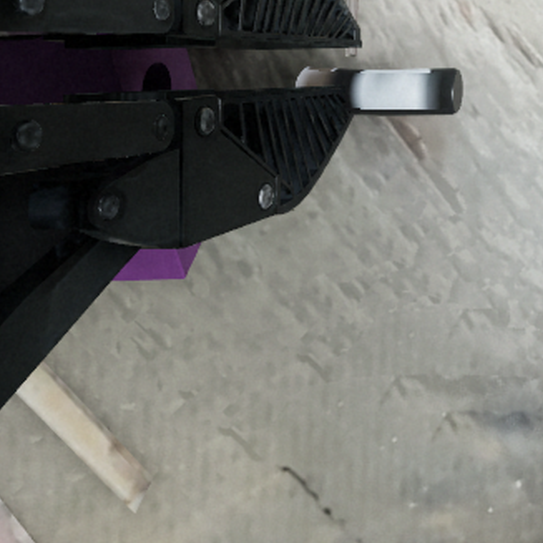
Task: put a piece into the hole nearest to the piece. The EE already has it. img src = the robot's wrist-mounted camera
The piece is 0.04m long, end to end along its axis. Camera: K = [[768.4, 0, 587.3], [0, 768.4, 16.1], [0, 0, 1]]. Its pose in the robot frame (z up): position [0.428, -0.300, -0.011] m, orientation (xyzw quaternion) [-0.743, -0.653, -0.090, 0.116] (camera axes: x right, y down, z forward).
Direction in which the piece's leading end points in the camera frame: [-0.98, 0.01, 0.17]
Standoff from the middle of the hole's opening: 32.3 mm
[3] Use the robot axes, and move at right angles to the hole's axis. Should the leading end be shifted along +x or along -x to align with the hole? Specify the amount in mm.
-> -x, 0.5 mm
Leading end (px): (304, 89)
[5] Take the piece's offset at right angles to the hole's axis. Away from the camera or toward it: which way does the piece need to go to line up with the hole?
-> toward
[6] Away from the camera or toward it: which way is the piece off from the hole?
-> away
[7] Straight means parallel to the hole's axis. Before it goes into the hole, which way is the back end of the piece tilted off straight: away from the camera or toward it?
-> The back end is tilted 15° toward the camera.
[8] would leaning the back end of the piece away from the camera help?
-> yes
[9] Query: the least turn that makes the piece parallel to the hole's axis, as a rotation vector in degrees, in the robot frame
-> [-15, 2, 1]
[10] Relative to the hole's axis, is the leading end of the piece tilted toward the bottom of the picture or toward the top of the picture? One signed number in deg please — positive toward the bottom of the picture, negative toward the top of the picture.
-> -1
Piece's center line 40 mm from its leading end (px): (458, 91)
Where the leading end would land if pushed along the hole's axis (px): (168, 90)
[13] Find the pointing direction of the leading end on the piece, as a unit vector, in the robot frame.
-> [-0.13, -0.89, -0.45]
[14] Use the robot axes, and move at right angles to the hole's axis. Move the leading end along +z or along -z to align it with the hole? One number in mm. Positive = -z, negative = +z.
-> -5.8
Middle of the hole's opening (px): (157, 90)
